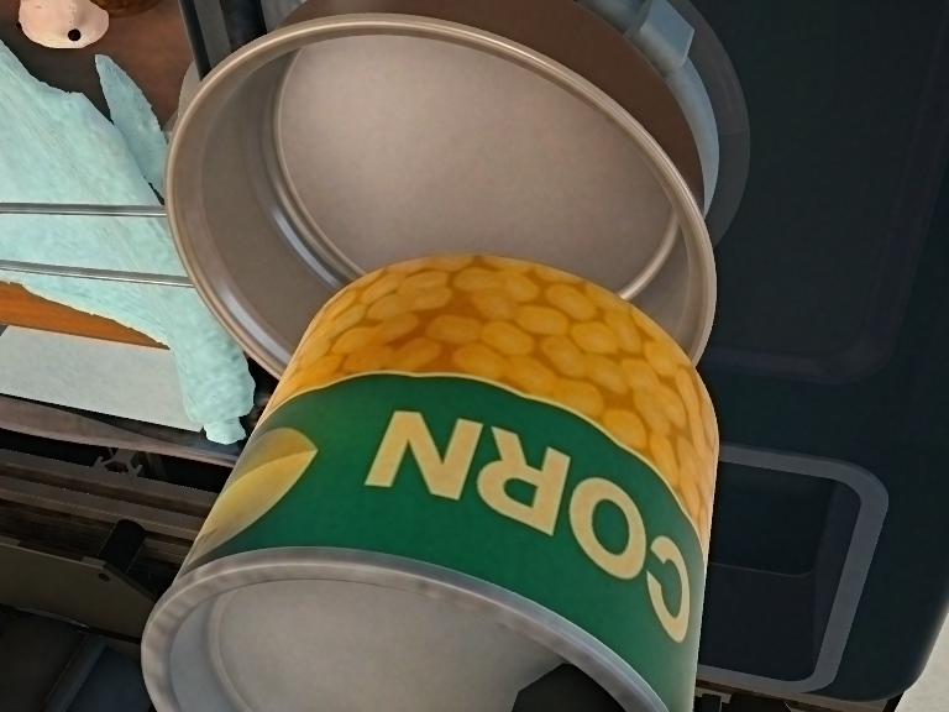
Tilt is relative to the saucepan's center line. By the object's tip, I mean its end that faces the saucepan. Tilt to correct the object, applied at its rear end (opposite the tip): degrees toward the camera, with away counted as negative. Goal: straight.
-4°
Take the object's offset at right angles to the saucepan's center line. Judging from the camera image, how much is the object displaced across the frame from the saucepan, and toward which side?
19.4 mm toward the right
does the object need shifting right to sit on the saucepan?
no
